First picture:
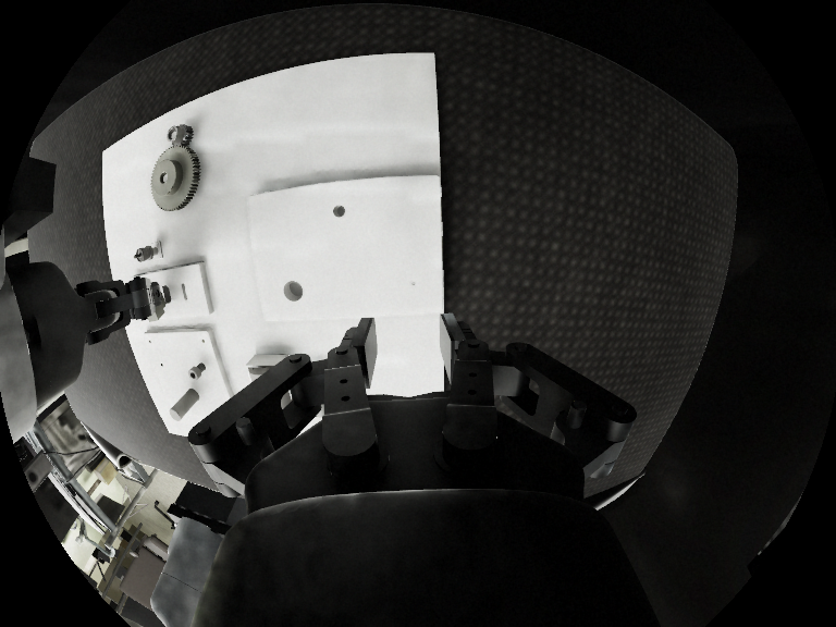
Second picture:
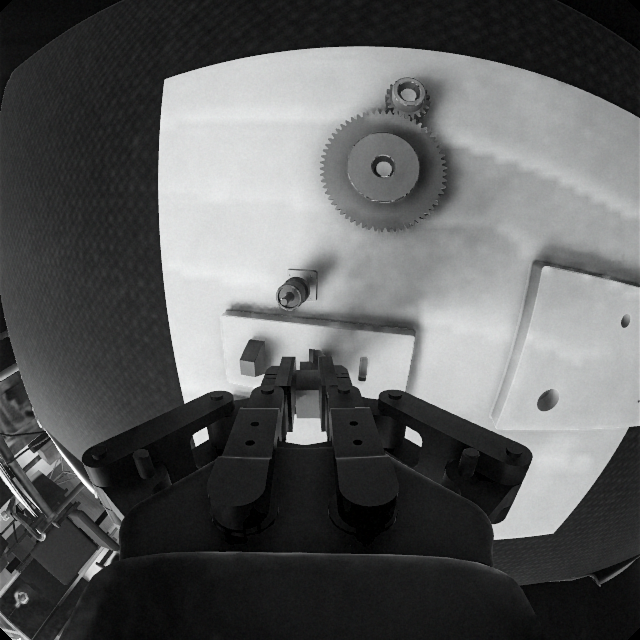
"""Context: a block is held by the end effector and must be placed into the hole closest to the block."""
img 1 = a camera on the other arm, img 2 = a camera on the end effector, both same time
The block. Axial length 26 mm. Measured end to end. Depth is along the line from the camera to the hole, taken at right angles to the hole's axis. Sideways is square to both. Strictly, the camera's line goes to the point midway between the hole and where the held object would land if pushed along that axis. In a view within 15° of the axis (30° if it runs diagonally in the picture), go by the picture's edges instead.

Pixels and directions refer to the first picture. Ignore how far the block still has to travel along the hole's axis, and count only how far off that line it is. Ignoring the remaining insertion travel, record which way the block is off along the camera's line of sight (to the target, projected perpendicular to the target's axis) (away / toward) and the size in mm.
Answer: Away, 4.7 mm
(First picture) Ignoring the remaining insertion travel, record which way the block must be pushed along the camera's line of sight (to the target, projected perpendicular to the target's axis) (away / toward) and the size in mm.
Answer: Toward, 4.7 mm
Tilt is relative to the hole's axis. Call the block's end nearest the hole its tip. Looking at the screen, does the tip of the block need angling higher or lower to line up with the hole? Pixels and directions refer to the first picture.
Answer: Lower
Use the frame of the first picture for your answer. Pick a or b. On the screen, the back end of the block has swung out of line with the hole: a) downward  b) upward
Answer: a
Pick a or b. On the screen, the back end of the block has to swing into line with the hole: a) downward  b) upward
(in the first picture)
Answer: b
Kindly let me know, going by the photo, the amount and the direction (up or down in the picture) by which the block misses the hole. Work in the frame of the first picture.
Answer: Down, 2.1 mm
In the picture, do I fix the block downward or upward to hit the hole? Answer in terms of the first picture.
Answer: Fix it upward in the picture.
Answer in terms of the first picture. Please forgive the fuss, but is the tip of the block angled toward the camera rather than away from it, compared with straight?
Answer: No
